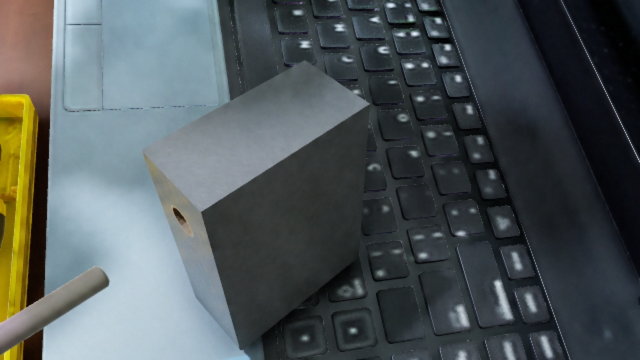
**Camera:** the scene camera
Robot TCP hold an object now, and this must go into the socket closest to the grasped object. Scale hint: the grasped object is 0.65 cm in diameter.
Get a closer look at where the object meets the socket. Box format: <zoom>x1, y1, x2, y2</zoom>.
<zoom>0, 80, 280, 360</zoom>
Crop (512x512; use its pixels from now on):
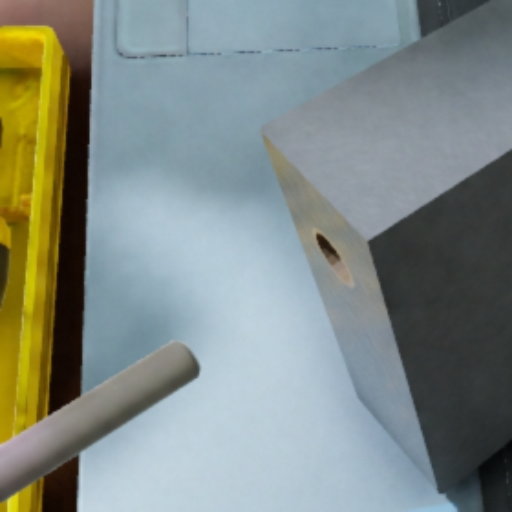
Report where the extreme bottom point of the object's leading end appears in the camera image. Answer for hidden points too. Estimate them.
(204, 373)
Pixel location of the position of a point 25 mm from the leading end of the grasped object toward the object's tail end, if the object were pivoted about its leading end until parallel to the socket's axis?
(22, 463)
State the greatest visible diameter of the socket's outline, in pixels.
59 px
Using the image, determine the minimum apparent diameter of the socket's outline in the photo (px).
12 px
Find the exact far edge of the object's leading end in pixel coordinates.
(189, 356)
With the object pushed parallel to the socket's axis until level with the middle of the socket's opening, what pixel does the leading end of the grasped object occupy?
(326, 269)
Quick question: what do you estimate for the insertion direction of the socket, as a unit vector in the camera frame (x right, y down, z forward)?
[0.74, -0.51, 0.44]
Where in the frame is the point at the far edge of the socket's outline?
(328, 261)
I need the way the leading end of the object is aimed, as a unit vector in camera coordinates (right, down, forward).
[0.71, -0.48, 0.51]
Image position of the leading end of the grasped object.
(192, 354)
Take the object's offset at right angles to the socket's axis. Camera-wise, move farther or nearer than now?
Nearer
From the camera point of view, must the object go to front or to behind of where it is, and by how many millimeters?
To front, 8.7 mm
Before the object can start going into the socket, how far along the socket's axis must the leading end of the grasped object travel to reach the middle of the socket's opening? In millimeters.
22.8 mm
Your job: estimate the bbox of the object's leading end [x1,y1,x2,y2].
[179, 336, 204, 373]
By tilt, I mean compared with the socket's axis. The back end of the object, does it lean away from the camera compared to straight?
No
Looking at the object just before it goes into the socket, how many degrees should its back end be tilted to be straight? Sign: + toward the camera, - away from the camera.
-5°
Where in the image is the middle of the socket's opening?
(333, 258)
